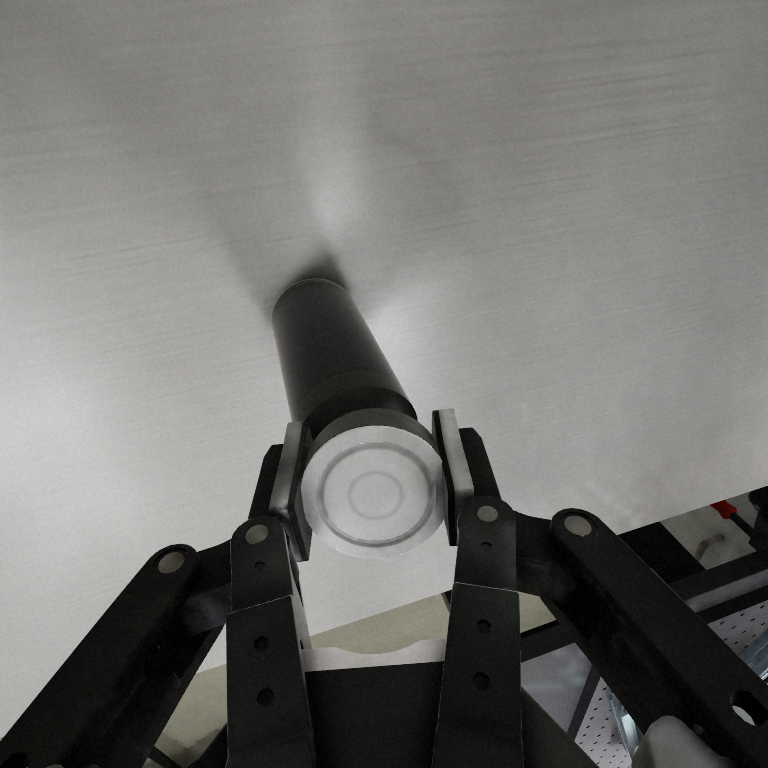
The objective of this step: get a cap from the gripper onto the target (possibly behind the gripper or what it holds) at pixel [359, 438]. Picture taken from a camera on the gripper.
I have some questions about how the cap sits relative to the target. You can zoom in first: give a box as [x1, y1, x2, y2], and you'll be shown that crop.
[190, 280, 480, 570]
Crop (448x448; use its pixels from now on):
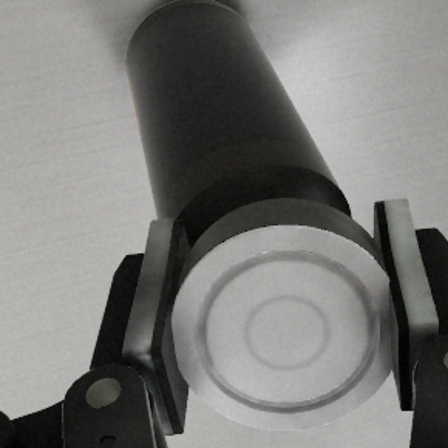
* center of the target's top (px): [262, 244]
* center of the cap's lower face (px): [285, 297]
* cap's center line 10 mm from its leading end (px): [286, 325]
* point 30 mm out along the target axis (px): [302, 351]
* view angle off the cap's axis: 28.7°
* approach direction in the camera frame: [-0.28, -0.55, 0.79]
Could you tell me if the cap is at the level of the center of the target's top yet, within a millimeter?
no
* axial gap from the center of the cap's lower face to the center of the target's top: 18.0 mm
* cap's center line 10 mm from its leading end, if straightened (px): [300, 336]
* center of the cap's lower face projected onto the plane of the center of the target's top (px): [262, 238]
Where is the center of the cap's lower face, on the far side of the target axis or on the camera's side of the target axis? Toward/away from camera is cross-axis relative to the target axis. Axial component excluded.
camera's side
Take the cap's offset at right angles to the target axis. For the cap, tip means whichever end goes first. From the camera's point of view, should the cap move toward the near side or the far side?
Toward the far side.
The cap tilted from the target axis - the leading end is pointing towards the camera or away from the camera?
away
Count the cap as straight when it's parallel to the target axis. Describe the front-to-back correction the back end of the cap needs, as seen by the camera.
Leaning away from the camera
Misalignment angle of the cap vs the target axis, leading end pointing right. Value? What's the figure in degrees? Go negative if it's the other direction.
9.2
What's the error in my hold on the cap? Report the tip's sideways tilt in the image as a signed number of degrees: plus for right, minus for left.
9.2°
